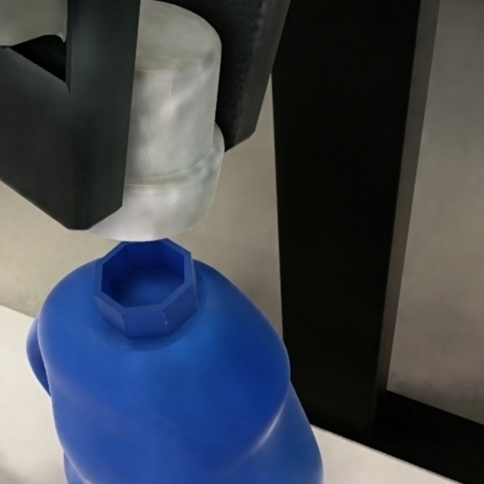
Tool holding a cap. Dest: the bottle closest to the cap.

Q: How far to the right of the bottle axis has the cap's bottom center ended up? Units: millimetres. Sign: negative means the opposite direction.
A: 1.2
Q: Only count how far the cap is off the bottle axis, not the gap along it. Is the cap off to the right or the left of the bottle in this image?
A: The right
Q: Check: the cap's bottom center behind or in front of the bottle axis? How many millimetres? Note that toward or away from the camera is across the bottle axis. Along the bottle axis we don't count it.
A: in front, 12.3 mm
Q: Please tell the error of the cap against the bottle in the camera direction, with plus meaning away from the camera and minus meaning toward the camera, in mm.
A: -12.3 mm
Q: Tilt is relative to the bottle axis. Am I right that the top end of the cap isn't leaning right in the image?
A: No
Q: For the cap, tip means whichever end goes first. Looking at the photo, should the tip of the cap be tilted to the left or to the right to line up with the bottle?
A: To the right.
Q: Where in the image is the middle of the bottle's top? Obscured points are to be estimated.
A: (143, 272)
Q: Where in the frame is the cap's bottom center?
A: (128, 184)
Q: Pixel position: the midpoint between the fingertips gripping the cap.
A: (117, 147)
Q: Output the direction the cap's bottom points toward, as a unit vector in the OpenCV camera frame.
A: [-0.08, 0.70, 0.71]
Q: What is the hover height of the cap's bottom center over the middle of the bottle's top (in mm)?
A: 32.9 mm
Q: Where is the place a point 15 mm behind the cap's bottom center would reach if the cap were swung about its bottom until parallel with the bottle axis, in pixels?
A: (107, 99)
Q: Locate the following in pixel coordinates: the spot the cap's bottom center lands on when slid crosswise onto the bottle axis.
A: (108, 135)
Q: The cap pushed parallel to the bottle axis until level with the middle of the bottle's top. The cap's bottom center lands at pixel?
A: (161, 321)
